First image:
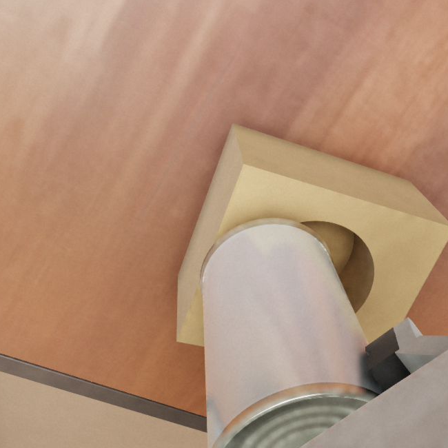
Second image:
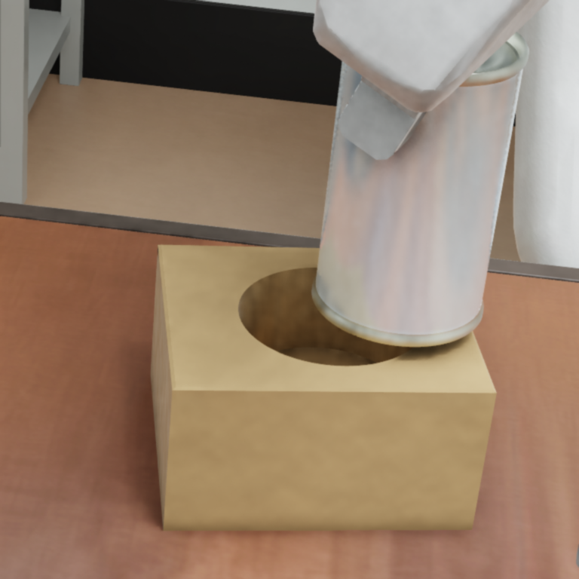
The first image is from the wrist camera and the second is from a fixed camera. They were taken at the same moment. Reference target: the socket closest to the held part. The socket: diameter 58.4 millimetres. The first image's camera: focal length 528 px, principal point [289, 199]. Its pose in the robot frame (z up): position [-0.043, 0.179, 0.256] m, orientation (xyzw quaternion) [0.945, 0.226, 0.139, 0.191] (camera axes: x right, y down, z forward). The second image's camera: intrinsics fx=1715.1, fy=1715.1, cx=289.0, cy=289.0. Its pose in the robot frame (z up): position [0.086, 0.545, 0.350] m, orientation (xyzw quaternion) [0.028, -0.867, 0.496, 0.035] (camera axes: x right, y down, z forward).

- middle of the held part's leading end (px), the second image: [396, 302]
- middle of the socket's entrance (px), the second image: [331, 314]
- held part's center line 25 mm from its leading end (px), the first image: [276, 315]
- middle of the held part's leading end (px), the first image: [267, 276]
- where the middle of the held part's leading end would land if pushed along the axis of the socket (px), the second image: [394, 318]
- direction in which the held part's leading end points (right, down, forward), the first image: [-0.17, -0.43, 0.89]
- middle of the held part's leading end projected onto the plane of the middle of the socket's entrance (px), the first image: [265, 268]
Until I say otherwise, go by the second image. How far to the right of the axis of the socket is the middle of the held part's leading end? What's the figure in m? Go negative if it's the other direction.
0.0197
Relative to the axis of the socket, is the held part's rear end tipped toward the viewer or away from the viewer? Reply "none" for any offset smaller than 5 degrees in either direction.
none
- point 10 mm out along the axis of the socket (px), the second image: [334, 287]
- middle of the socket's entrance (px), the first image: [307, 282]
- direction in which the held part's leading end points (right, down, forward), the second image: [-0.10, 0.86, 0.50]
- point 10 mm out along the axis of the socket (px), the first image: [313, 296]
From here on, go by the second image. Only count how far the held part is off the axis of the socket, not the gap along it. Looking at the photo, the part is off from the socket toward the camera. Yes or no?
No
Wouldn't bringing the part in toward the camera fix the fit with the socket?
Yes
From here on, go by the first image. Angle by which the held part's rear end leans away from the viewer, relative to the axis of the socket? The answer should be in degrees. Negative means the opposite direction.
0
